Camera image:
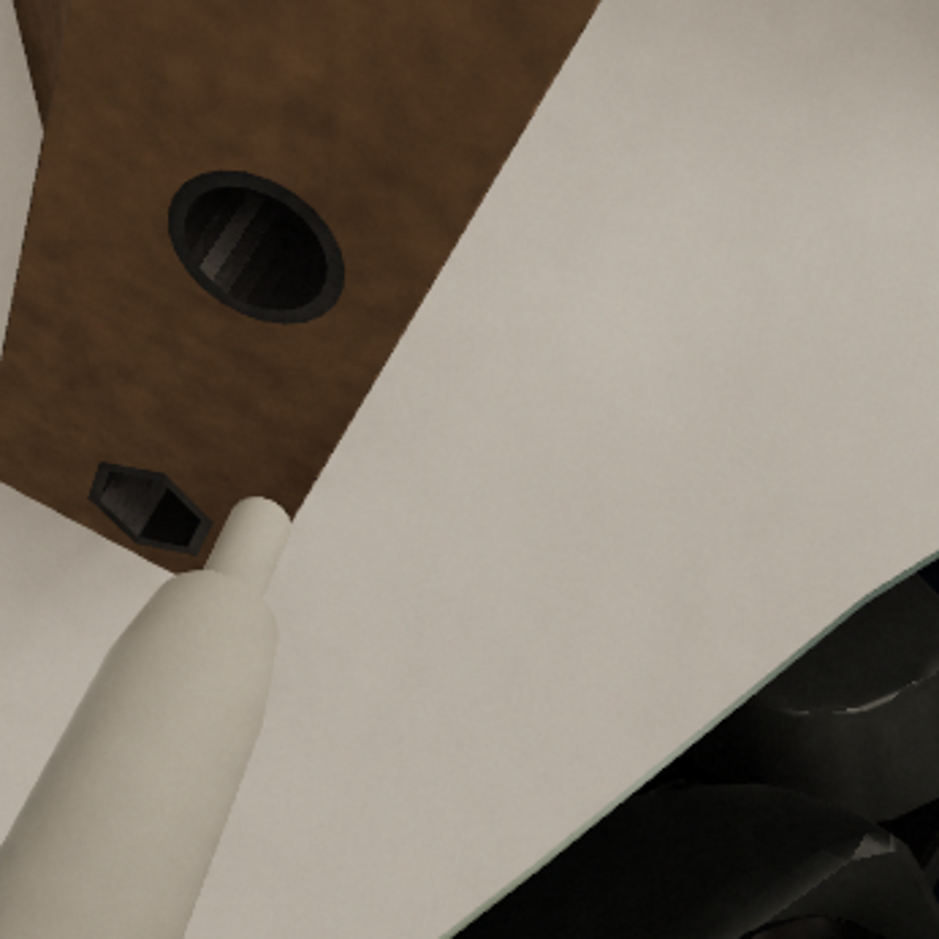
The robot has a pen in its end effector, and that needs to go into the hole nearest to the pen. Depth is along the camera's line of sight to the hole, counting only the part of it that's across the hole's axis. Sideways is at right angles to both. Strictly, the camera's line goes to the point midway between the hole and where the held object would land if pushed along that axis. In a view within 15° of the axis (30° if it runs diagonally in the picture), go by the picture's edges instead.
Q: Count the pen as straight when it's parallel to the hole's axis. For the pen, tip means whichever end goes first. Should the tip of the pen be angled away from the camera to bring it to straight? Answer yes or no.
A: no

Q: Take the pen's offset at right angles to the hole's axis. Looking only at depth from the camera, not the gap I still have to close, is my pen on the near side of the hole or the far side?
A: It's on the far side.
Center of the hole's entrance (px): [255, 250]
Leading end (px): [260, 523]
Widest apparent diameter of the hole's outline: 157 px
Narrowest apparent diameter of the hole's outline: 106 px
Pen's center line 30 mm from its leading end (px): [144, 773]
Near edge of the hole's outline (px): [280, 200]
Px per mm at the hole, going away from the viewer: 7.4
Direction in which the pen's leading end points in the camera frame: [0.22, -0.53, 0.82]
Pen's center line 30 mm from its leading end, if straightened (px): [92, 840]
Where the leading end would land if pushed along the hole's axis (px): [365, 324]
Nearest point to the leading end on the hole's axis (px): [134, 443]
